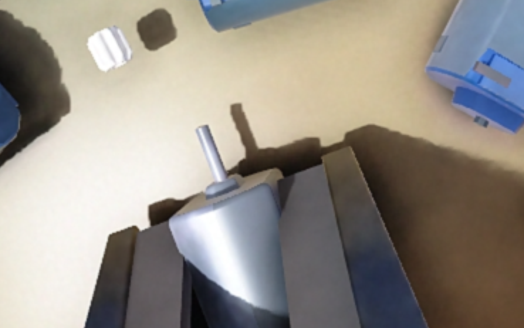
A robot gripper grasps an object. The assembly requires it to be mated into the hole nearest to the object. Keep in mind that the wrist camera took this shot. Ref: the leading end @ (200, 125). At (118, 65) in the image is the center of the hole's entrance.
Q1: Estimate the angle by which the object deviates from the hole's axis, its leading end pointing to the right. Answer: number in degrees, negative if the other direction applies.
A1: +6
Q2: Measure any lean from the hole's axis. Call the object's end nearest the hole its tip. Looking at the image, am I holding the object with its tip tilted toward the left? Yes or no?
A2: No
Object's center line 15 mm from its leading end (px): (239, 225)
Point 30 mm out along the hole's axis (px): (218, 256)
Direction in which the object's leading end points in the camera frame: [-0.36, -0.93, -0.03]
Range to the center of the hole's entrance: 10.0 cm
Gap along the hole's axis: 12.6 mm
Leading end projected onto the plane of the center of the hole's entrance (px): (159, 45)
